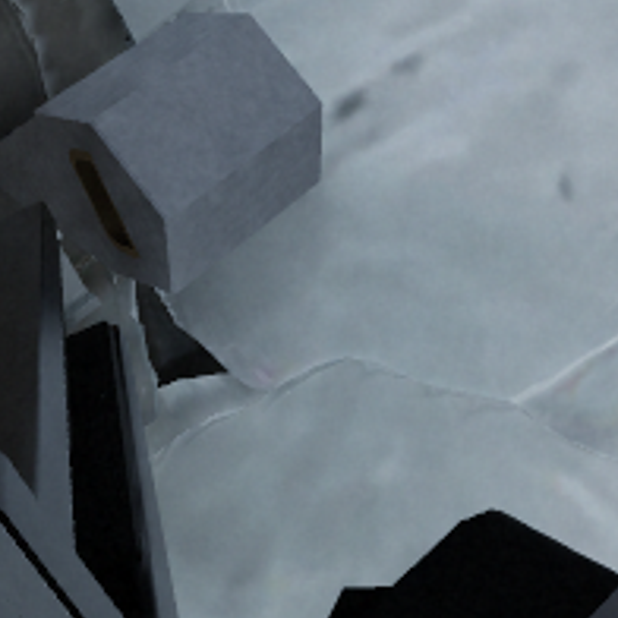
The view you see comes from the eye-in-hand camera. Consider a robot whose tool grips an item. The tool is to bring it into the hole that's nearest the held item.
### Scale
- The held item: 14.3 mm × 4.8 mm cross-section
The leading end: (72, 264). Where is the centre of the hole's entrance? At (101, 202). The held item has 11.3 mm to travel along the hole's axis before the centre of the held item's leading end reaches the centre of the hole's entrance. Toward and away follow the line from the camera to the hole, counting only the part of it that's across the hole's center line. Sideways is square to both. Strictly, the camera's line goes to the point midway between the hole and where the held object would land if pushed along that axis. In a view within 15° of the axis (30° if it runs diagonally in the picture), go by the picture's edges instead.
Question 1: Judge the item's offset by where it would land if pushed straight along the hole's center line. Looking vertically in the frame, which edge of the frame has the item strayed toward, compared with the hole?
The bottom edge
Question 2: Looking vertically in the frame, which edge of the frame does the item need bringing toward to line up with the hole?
The top edge
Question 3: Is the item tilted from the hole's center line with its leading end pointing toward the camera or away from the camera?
Toward
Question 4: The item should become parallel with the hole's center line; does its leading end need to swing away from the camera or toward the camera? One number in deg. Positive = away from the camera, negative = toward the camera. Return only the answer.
4
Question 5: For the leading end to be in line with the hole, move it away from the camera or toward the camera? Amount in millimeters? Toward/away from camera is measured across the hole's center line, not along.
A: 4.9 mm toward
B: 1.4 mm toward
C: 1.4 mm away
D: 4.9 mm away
D
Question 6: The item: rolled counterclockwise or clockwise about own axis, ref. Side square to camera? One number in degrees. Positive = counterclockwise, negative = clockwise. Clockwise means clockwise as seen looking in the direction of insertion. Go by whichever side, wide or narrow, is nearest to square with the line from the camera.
-26
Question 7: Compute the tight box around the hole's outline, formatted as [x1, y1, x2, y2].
[75, 159, 133, 248]
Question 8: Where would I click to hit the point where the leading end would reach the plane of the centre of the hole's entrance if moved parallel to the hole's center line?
(130, 223)
